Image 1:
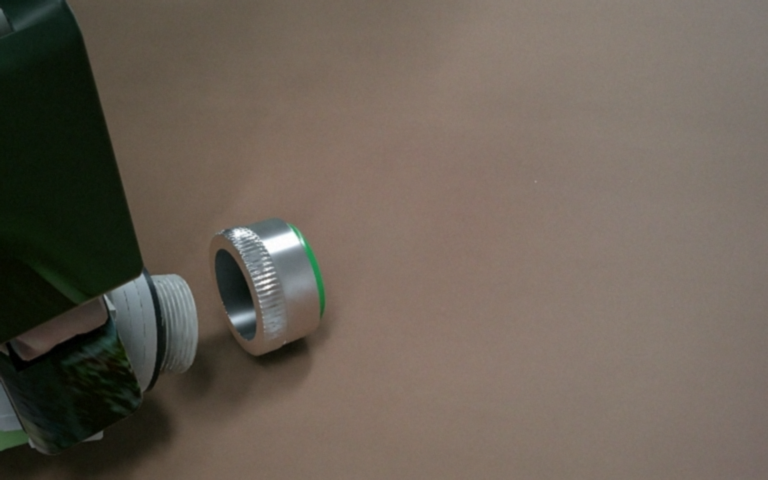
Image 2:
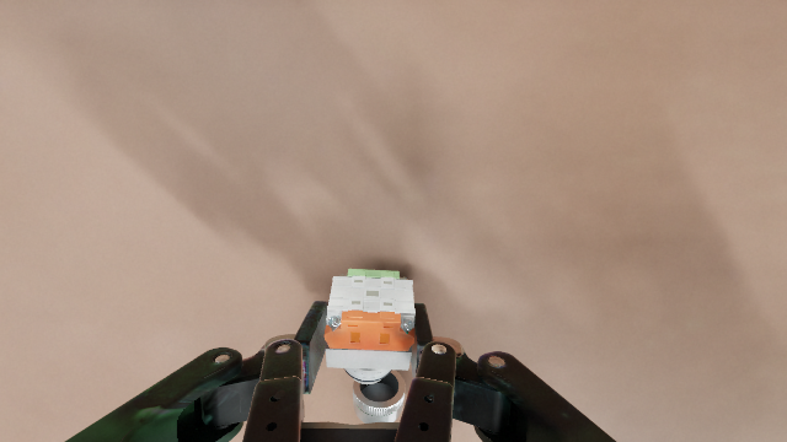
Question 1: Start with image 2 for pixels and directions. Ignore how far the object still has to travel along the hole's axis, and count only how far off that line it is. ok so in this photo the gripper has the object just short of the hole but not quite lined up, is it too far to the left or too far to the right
too far to the left
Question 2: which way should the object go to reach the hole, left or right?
right
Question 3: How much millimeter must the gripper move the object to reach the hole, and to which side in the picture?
6.6 mm to the right
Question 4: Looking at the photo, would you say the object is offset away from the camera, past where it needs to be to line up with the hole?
No
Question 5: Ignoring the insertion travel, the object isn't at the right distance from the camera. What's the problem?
It's too close to the camera.
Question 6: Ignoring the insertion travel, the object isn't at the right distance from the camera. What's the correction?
Move it farther from the camera.
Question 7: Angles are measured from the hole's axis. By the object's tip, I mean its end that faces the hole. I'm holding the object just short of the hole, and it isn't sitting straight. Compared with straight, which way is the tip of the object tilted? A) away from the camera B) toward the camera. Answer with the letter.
A
